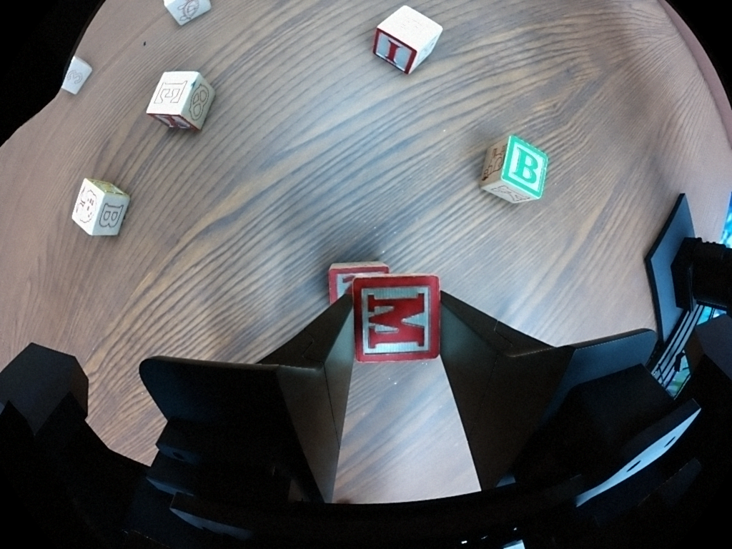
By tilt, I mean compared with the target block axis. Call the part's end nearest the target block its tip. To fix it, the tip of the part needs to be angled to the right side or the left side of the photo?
It needs to be angled to the left side.
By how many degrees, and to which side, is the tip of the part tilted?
4° to the right
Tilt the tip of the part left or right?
Left
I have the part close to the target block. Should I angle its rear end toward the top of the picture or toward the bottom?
Bottom
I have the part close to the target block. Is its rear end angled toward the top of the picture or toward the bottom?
Top
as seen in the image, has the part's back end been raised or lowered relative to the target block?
it's been raised.
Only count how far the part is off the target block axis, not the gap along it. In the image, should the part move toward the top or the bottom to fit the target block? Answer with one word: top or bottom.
top
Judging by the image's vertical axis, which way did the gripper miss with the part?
Down
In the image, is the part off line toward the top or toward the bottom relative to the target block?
Toward the bottom
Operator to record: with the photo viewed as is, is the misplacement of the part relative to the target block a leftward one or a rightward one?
Rightward
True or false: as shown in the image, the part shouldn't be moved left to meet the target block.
False
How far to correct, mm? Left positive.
12.4 mm
